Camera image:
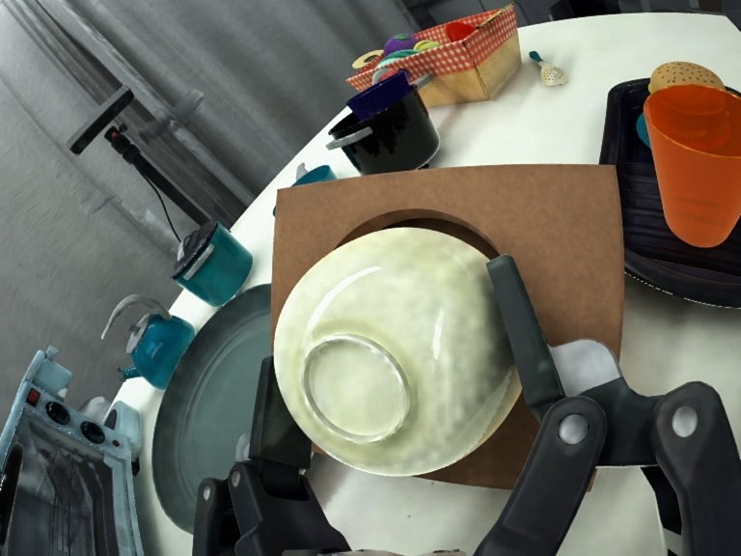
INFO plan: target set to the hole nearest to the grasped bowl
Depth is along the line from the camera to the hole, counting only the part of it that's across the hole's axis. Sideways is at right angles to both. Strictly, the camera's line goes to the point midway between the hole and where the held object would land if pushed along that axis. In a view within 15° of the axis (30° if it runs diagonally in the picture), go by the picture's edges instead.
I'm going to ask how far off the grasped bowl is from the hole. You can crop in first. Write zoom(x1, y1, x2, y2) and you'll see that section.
zoom(150, 96, 610, 556)
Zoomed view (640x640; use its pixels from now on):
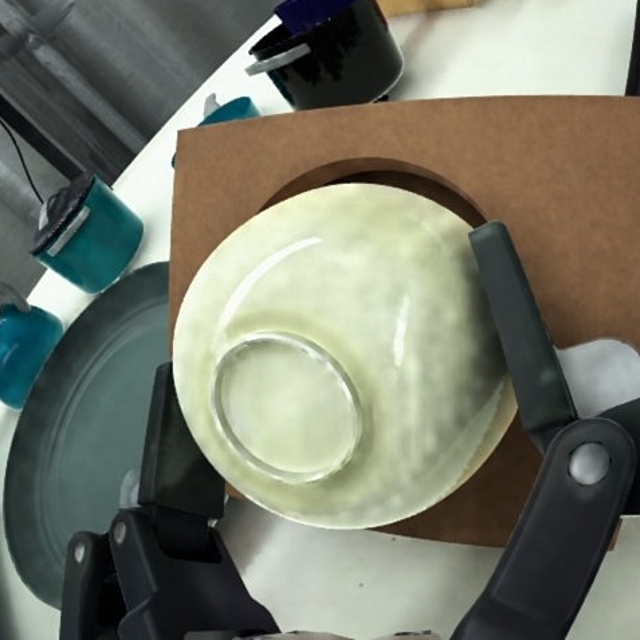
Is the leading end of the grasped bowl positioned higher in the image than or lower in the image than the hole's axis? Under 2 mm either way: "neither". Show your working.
Leading end at [353, 352], hole at [358, 306]
Gap along the axis ≈ 15.1 mm
Pushed straight in, it lands at [370, 343]
Its miss has a component of 38.7 px toward the bottom of the picture
Scale that way ≈ 3.67 px/mm
Offset = 38.7 / 3.67 = 10.5 mm
Final answer: Lower
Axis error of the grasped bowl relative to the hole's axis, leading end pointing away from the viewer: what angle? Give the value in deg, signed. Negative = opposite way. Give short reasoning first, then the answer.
Leading end at [353, 352]
30 mm back along its center line: [297, 397]
If it were straight, that would be at [301, 380]
The difference has a component of 9.8 px away from the viewer
At about 4.9 px/mm, that's 9.8 / 4.9 = 2.0 mm
Its tail end leans asin(2.0 / 30) = 4° that way, so its leading end points toward the viewer
Final answer: -4
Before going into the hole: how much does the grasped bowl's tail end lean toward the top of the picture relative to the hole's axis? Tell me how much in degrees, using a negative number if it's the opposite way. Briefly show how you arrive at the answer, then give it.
Leading end at [353, 352]
30 mm back along its center line: [297, 397]
If it were straight, that would be at [301, 380]
The difference has a component of 15.2 px toward the bottom of the picture
At about 5.49 px/mm, that's 15.2 / 5.49 = 2.8 mm
Its tail end leans asin(2.8 / 30) = 5° that way, so its leading end points toward the top of the picture
Final answer: -5
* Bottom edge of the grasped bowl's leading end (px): [414, 494]
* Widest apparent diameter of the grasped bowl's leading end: 326 px
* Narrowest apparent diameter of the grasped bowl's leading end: 300 px
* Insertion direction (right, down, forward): [0.40, 0.04, 0.91]
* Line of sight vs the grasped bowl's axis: 26 deg
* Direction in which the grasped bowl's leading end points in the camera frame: [0.42, -0.08, 0.90]
